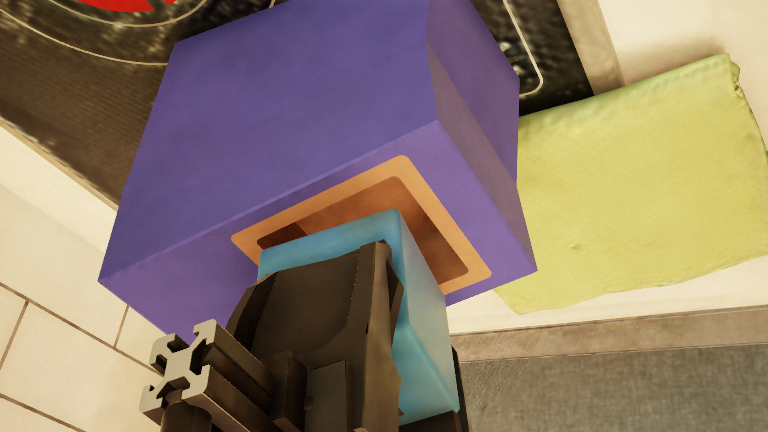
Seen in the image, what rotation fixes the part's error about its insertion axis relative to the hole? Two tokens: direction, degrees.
anticlockwise 8
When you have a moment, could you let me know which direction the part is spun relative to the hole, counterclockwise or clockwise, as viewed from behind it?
Clockwise
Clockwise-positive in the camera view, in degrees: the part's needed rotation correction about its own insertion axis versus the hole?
-8°
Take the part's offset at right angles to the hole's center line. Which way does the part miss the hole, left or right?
left
